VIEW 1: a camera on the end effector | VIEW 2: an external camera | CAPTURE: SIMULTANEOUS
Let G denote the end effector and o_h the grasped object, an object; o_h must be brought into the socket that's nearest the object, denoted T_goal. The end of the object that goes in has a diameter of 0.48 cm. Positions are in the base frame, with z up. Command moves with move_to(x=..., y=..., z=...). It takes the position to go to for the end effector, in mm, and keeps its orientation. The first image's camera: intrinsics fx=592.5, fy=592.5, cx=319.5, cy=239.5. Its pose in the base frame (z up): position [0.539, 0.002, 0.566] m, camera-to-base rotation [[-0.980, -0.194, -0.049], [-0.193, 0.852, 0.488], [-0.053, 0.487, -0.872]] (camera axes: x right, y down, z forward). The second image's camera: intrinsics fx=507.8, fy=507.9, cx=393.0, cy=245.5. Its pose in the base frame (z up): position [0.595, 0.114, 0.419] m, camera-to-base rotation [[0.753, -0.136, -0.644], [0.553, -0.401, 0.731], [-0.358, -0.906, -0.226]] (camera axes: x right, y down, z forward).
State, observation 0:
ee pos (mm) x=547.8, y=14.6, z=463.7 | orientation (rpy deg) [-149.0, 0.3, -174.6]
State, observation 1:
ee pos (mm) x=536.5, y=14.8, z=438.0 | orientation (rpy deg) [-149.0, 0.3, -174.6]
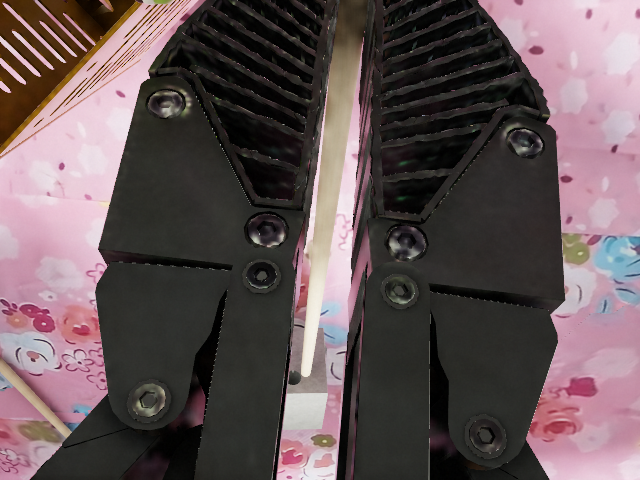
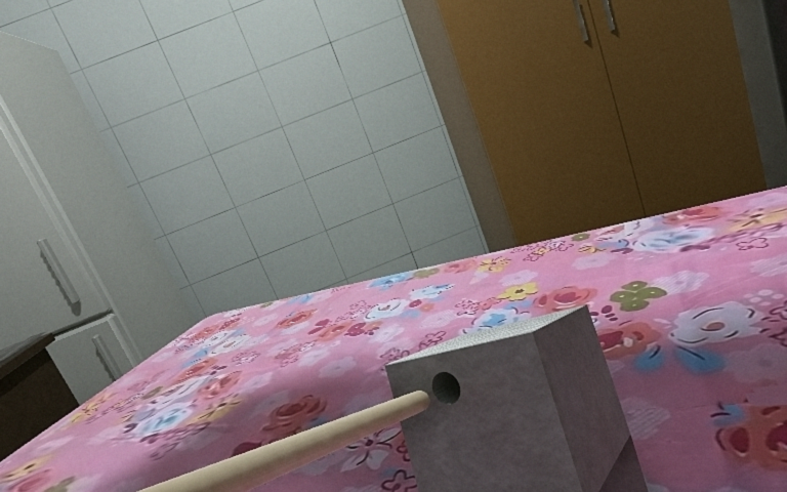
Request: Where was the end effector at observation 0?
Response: x=547.8, y=14.6, z=463.7

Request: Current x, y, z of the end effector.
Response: x=536.5, y=14.8, z=438.0

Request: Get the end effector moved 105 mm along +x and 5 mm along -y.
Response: move_to(x=641.5, y=9.8, z=438.0)

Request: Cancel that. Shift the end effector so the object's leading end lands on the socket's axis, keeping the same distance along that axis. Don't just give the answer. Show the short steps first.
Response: Now at x=536.5, y=14.8, z=438.0
Move by x=5.4, y=1.3, z=1.9
x: 536.5 + 5.4 = 541.9
y: 14.8 + 1.3 = 16.1
z: 438.0 + 1.9 = 439.9
So: move_to(x=541.9, y=16.1, z=439.9)
